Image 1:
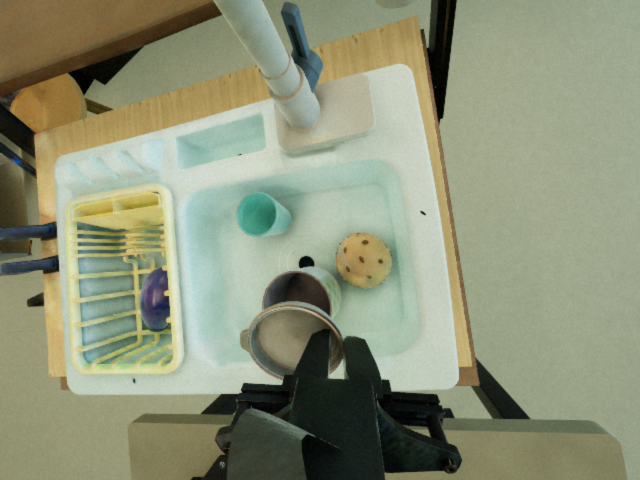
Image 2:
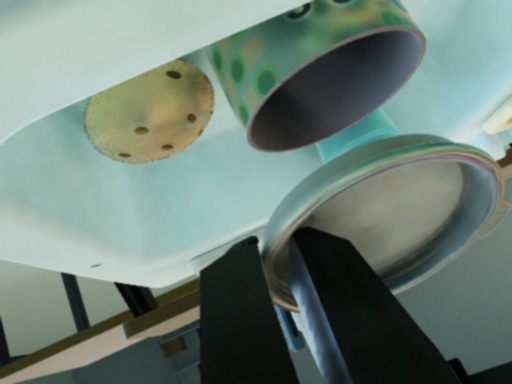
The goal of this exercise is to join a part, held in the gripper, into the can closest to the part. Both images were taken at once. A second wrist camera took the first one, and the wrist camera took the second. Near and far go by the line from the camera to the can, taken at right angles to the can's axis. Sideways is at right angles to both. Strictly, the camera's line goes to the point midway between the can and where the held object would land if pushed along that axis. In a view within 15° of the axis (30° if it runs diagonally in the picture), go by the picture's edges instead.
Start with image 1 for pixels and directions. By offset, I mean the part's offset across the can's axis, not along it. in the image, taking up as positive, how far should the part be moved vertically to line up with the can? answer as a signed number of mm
+10.2 mm

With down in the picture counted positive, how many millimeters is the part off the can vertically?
10.2 mm

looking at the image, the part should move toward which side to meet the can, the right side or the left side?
the left side

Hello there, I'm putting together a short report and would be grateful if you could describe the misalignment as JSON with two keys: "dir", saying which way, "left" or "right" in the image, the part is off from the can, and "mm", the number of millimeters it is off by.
{"dir": "right", "mm": 14.2}

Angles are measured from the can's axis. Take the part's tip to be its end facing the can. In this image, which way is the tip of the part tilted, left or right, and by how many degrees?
Left, 6.9 degrees

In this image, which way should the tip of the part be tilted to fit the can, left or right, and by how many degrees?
Right, 6.9 degrees

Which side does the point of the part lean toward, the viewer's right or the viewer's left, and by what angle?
The viewer's left, 6.9°

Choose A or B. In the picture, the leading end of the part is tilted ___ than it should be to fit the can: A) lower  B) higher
B

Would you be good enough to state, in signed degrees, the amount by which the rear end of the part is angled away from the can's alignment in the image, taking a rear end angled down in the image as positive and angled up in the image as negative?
+22.6°
